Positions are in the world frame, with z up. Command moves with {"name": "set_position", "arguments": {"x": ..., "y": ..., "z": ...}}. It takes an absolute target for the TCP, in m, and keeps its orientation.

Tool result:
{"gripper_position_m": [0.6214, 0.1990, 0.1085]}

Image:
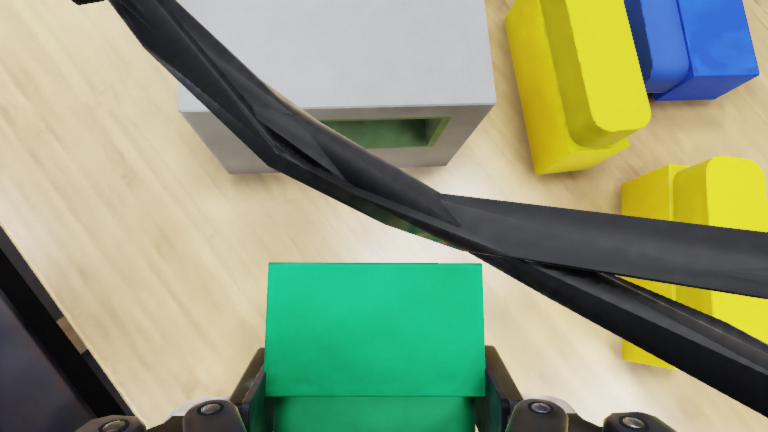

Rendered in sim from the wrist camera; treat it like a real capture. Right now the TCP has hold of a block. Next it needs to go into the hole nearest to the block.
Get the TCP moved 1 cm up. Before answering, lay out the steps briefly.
Now at [0.6214, 0.1990, 0.1085]
Move by [0.0000, 0.0000, 0.0100]
x: 0.6214 + 0.0000 = 0.6214
y: 0.1990 + 0.0000 = 0.1990
z: 0.1085 + 0.0100 = 0.1185
=> {"name": "set_position", "arguments": {"x": 0.6214, "y": 0.1990, "z": 0.1185}}
